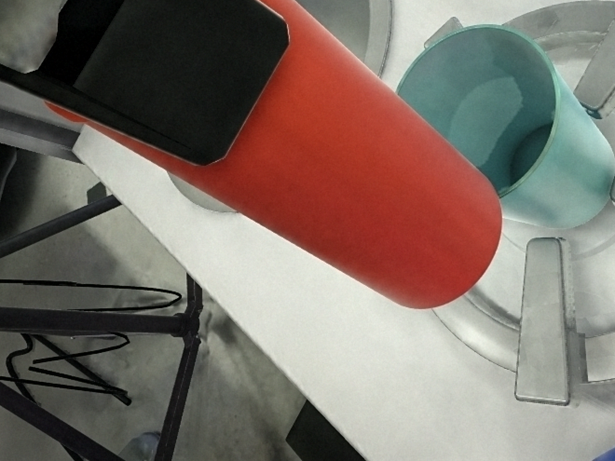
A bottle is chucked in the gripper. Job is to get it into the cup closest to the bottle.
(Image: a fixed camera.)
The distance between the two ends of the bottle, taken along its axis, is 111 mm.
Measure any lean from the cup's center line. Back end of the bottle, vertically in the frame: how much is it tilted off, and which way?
11°, up

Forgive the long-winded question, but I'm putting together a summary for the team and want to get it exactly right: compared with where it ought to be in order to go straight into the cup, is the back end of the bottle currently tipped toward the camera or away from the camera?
Away

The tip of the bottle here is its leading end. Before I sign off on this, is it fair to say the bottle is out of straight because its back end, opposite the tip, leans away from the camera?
Yes

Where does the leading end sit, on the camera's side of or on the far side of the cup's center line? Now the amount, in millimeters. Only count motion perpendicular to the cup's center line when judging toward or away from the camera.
12.9 mm to the camera's side

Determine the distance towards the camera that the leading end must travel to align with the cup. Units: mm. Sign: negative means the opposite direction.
-12.9

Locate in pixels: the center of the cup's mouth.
[467, 112]

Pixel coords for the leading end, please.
[435, 234]

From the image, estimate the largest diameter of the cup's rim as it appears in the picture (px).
182

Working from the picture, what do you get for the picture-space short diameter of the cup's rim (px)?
154

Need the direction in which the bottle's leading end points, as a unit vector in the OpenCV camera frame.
[0.54, 0.52, 0.66]

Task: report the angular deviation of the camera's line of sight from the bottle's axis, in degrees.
40

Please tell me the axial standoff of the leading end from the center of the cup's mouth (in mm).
9.5

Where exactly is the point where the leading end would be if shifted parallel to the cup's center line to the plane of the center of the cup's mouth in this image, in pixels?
[455, 240]
